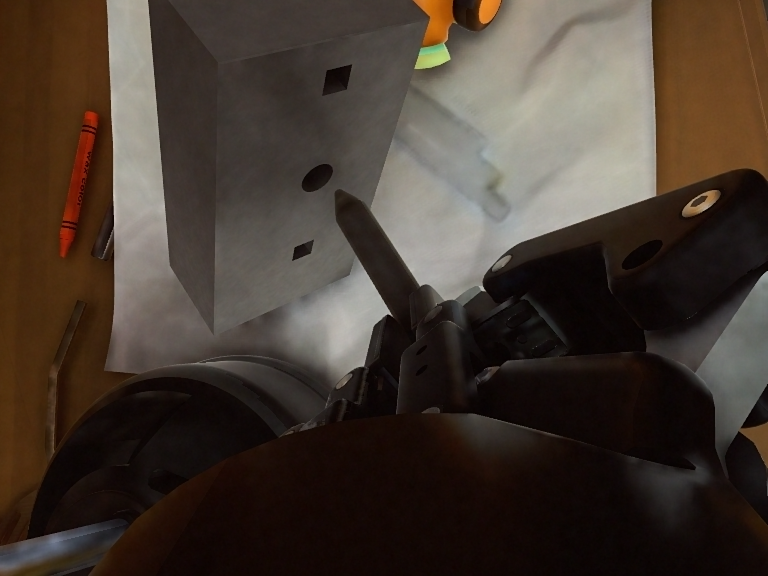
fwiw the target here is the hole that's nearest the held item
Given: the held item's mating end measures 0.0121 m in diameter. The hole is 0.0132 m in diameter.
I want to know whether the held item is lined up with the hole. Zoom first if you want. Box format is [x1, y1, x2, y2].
[290, 120, 450, 280]
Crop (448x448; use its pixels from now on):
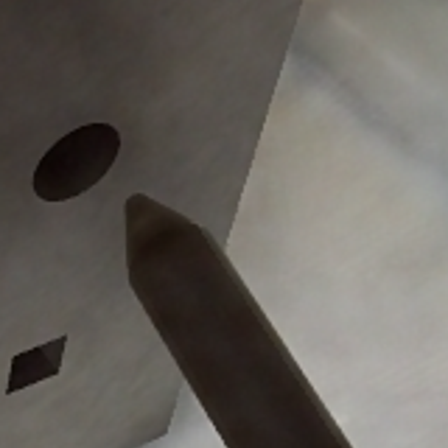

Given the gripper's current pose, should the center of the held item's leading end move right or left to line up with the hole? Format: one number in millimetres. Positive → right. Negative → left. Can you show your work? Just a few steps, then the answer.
Leading end at (134, 201), hole at (76, 163)
Gap along the axis ≈ 8.5 mm
Pushed straight in, it lands at (98, 156)
Its miss has a component of 20.9 px right
Scale that way ≈ 7.75 px/mm
Offset = 20.9 / 7.75 = 2.7 mm
Final answer: -2.7

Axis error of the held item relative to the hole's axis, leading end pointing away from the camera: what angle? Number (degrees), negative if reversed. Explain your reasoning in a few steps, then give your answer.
If it were straight, the held item would be seen about 59° from end-on
It's seen about 46° from end-on
Its back end leans 59 - 46 = 13° toward the camera, so its leading end points away from the camera
Final answer: 13

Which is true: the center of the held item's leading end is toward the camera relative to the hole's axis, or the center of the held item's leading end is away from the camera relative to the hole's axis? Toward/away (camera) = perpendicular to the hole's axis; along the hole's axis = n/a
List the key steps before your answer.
Leading end at (134, 201), hole at (76, 163)
Gap along the axis ≈ 8.5 mm
Pushed straight in, it lands at (98, 156)
Its miss has a component of 8.6 px away from the camera
Scale that way ≈ 4.25 px/mm
Offset = 8.6 / 4.25 = 2.0 mm
Final answer: Away

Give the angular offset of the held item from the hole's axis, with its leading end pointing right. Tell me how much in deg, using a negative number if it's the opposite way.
5

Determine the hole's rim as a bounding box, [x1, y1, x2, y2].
[32, 122, 120, 202]

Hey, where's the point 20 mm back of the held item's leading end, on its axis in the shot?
(198, 303)

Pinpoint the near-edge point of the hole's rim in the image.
(58, 140)

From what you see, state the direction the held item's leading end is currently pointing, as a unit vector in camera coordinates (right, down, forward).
[-0.43, -0.71, 0.56]

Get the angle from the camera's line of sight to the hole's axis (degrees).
57
